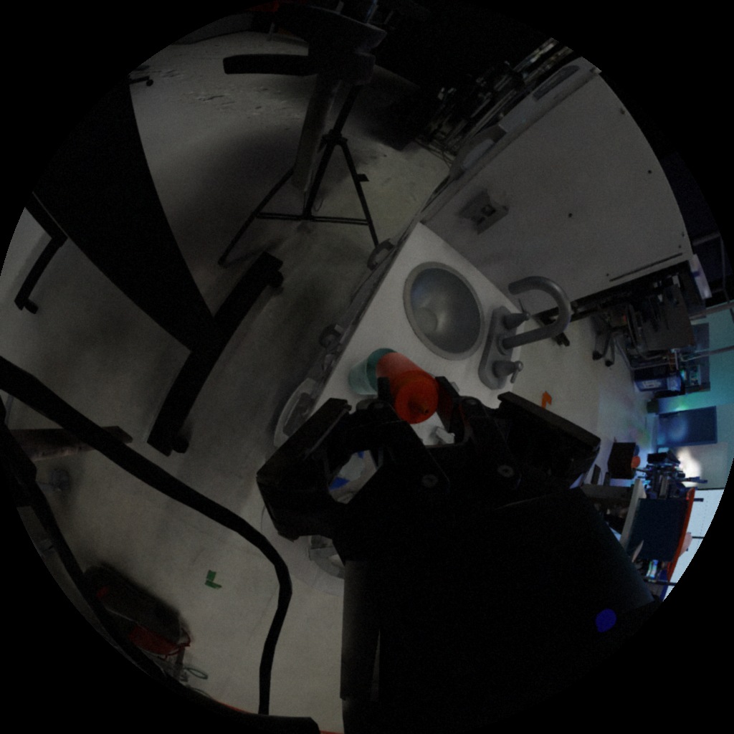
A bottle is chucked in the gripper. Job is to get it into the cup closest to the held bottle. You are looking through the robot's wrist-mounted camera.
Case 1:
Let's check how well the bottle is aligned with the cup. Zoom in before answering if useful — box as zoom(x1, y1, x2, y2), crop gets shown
zoom(320, 220, 540, 440)
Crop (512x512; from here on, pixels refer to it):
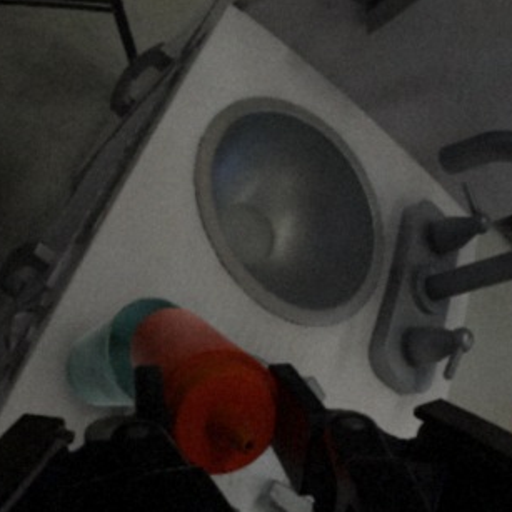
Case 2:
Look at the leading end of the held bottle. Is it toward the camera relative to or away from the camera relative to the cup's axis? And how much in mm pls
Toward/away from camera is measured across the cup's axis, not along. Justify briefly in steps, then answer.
Leading end at (171, 349), cup at (157, 351)
Gap along the axis ≈ 16.3 mm
Pushed straight in, it lands at (153, 355)
Its miss has a component of 4.2 px toward the camera
Scale that way ≈ 2.09 px/mm
Offset = 4.2 / 2.09 = 2.0 mm
So: toward, 2.0 mm
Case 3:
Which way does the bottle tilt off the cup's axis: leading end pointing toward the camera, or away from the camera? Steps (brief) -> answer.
Leading end at (171, 349)
50 mm back along its center line: (196, 382)
If it were straight, that would be at (242, 328)
The difference has a component of 50.6 px toward the camera
At about 2.58 px/mm, that's 50.6 / 2.58 = 19.6 mm
Its back end leans asin(19.6 / 50) = 23° that way, so its leading end points away from the camera
So: away
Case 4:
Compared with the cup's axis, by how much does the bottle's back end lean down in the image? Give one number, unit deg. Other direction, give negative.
14
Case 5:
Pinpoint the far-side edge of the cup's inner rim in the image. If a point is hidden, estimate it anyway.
(200, 338)
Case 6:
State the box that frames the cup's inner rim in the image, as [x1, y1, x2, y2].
[108, 300, 202, 403]
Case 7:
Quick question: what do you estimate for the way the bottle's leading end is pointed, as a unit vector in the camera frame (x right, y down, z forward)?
[-0.06, -0.19, 0.98]
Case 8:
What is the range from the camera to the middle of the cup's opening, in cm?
25.7 cm
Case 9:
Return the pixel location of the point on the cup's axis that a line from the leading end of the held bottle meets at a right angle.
(175, 345)
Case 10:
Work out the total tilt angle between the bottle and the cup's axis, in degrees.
27°
